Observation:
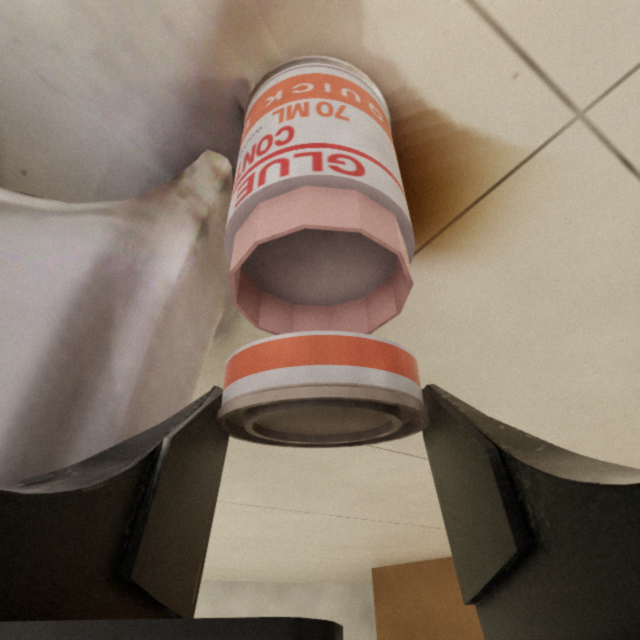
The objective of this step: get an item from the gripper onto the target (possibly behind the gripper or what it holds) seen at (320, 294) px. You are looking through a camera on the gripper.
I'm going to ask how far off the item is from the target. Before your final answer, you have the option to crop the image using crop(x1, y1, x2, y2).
crop(170, 200, 490, 520)
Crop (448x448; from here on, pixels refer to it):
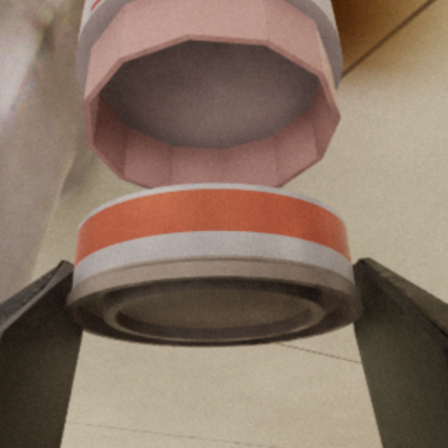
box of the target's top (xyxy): [83, 35, 338, 200]
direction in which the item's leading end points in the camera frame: [-0.02, -0.88, 0.47]
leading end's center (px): (213, 241)

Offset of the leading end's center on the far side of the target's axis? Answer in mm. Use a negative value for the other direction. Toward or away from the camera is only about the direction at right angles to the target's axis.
+23.9

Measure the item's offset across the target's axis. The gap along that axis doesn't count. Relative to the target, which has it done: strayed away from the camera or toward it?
away
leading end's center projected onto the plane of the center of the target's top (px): (211, 188)
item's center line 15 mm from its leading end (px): (214, 299)

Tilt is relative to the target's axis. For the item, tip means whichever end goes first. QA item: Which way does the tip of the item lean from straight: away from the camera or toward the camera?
The tip leans 8° toward the camera.

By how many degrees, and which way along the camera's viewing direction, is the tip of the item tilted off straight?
8° toward the camera
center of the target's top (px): (211, 132)
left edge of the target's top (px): (84, 135)
